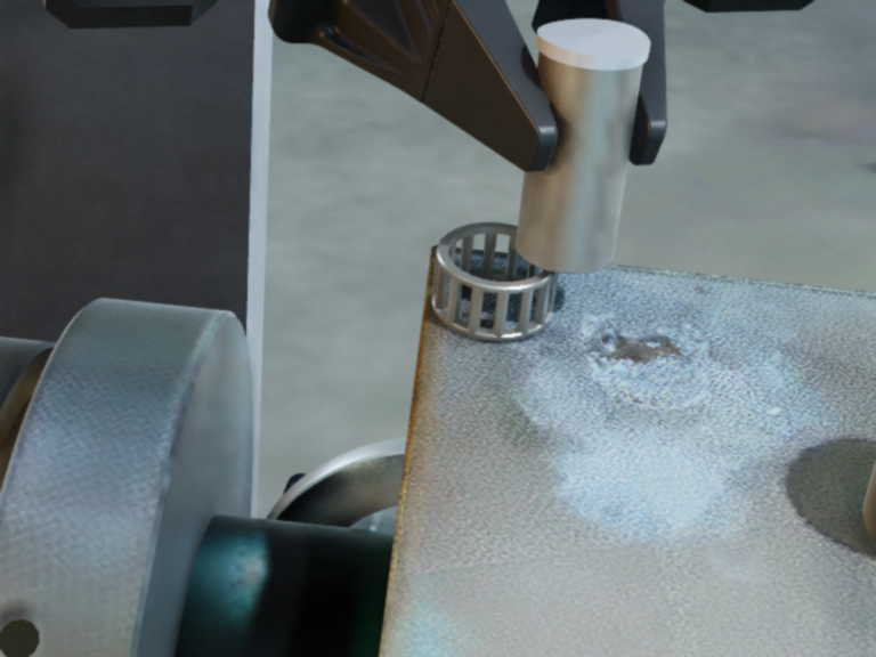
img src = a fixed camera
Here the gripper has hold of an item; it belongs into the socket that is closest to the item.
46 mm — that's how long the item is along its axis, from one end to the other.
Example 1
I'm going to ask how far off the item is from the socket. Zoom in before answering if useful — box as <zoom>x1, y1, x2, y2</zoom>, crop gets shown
<zoom>250, 0, 680, 430</zoom>
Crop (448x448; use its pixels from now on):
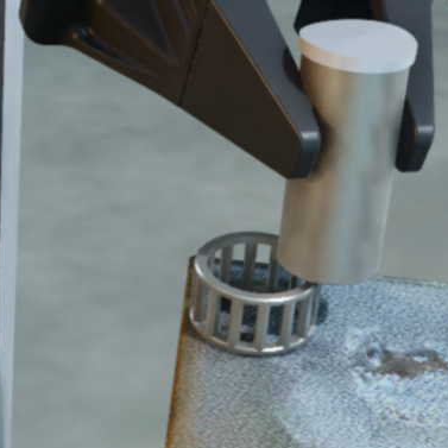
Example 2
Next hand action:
Tilt the item's upper end 6° nearer to the camera, pivoting on its bottom. Move the item 13.0 mm to the left and 1.7 mm nearer to the camera. Then push it straight in.
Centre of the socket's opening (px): (259, 264)
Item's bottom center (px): (327, 263)
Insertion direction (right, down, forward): [-0.08, 0.82, 0.57]
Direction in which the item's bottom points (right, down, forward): [-0.09, 0.87, 0.48]
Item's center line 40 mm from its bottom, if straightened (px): (353, 76)
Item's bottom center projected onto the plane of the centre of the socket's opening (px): (326, 268)
